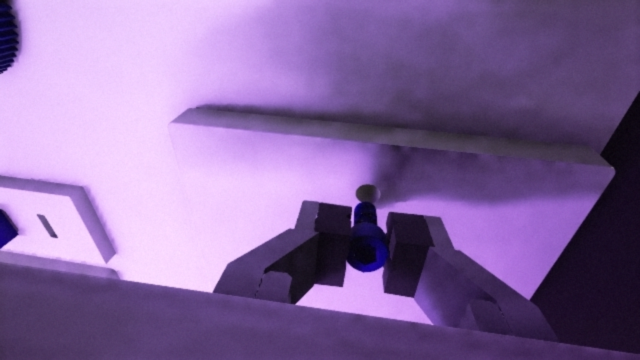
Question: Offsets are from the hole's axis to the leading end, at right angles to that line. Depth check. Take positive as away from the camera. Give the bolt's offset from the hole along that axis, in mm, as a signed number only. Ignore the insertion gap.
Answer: +3
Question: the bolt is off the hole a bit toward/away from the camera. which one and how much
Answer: away, 3 mm
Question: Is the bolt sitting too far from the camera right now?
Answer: Yes
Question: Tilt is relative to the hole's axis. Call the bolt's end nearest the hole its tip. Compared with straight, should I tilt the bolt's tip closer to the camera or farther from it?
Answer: Closer to the camera.
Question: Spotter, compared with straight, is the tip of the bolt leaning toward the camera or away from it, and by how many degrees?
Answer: Away from the camera, 14°
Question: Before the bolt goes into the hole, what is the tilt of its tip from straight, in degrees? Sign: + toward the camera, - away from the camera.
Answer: -14°
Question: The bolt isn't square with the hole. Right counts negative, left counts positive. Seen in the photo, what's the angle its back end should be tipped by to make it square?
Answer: 2°
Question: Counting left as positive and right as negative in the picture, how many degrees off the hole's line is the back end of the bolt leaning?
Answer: -2°
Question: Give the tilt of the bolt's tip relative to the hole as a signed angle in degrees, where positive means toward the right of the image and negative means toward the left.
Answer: -2°
